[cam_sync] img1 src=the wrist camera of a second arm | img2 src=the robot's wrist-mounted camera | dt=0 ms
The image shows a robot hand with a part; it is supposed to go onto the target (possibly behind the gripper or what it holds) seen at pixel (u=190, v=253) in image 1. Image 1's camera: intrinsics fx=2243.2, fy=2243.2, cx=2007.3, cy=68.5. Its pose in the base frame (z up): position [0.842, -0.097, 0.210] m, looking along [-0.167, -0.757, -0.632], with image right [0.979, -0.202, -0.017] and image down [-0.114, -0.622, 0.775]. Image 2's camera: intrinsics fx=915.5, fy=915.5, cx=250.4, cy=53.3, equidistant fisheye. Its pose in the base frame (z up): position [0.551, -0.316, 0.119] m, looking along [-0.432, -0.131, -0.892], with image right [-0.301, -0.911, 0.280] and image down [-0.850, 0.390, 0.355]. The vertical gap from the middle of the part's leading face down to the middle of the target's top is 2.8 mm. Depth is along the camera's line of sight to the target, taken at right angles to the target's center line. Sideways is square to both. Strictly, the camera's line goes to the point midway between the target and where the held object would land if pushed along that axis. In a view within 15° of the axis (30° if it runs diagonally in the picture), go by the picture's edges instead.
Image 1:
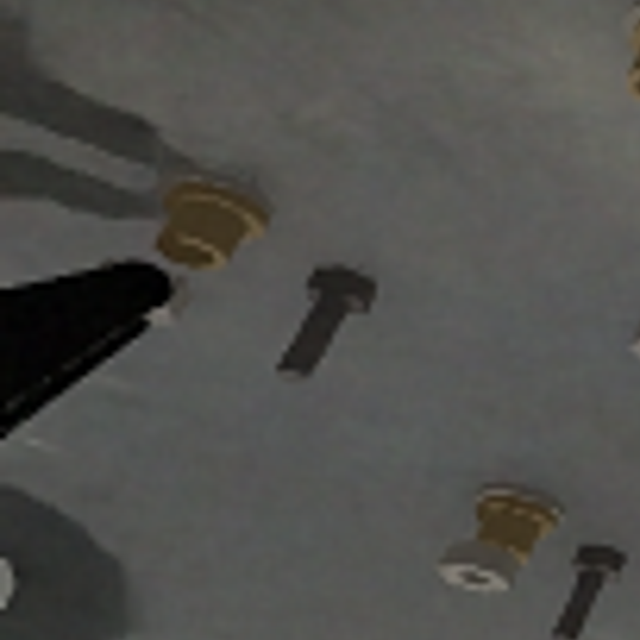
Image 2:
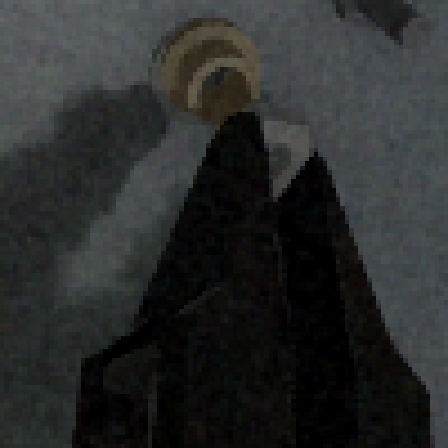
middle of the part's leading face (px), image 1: (149, 278)
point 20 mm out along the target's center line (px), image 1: (121, 360)
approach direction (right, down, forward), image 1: [0.02, -0.77, 0.63]
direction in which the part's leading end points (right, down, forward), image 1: [0.09, -0.78, 0.61]
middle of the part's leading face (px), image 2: (259, 141)
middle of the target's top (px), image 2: (224, 91)
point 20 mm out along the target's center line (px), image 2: (269, 160)
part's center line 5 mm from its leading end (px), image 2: (271, 160)
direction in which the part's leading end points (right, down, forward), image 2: [-0.31, -0.41, 0.86]
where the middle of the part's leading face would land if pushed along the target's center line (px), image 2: (253, 132)
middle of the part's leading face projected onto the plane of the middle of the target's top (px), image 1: (158, 263)
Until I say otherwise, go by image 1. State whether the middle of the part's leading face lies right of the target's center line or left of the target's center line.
left
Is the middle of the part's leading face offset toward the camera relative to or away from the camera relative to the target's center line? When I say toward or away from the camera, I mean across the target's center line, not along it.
away
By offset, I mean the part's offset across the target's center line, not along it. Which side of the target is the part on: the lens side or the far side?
the far side
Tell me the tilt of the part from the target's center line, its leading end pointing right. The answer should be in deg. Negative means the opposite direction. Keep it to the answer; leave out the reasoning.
2
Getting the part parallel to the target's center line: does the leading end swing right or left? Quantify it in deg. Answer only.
left, 2°
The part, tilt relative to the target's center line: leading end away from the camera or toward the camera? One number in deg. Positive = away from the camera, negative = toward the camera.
-4
